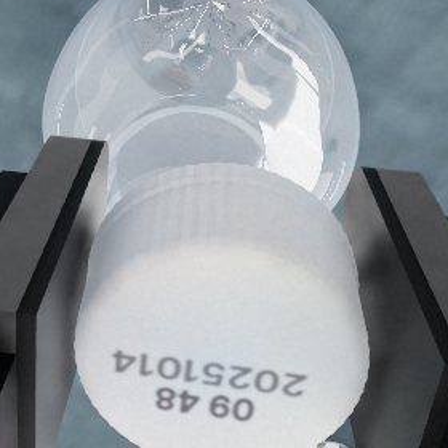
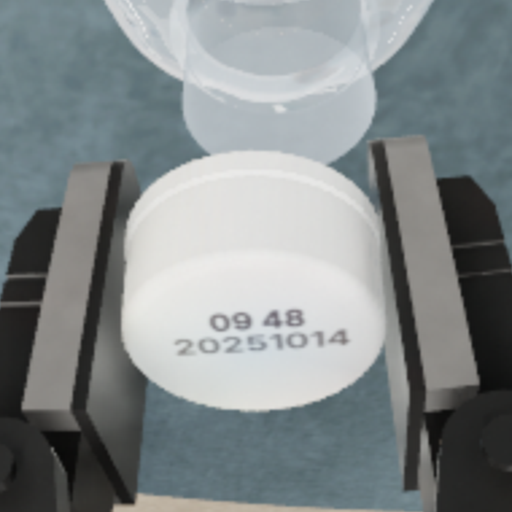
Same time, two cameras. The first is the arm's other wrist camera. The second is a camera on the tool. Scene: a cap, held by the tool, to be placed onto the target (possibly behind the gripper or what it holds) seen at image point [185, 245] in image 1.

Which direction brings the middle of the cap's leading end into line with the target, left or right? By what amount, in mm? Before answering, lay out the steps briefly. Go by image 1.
Leading end at [219, 280], target at [185, 245]
Gap along the axis ≈ 17.3 mm
Pushed straight on, it lands at [221, 209]
Its miss has a component of 33.2 px right
Scale that way ≈ 7.27 px/mm
Offset = 33.2 / 7.27 = 4.6 mm
Final answer: 4.6 mm left

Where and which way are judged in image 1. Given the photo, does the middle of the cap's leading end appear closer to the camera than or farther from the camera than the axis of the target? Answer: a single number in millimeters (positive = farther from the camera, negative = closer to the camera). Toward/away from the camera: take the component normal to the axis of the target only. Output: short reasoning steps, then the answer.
Image 1: leading end at [219, 280], target at [185, 245]
Image 2: leading end at [253, 244], target at [279, 105]
Let g be the gap along the axis, d the offset away from image 1's camera, and s the offset to the right in image 1
s ≈ 4.6 mm
In image 1 it looks 3.4 mm out along the axis: 0.52 g + 0.86 d - 0.04 s = 3.4
In image 2 it looks 16.3 mm out along the axis: 0.65 g - 0.76 d + 0.07 s = 16.3
Solving: g = 17.3 mm, d = -6.3 mm
Final answer: -6.3

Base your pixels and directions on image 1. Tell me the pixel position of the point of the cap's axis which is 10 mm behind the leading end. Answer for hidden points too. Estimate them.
[218, 336]

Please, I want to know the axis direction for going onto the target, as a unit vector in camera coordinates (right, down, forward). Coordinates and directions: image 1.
[0.12, -0.41, 0.90]

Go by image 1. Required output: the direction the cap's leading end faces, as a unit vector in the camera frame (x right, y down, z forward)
[0.12, -0.44, 0.89]

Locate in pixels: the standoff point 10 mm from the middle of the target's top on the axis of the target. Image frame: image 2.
[282, 160]

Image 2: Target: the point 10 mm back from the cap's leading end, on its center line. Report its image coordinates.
[253, 310]

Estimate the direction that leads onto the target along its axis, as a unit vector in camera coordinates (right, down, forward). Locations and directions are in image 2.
[-0.01, -0.69, 0.72]

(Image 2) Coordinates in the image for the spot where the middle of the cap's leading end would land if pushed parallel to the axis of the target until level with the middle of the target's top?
[251, 145]

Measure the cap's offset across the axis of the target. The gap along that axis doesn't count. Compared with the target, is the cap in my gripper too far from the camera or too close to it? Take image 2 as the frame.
It's too far from the camera.

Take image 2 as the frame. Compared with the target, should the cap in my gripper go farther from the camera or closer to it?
It should go closer to the camera.

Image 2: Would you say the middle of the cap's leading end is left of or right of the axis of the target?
Left
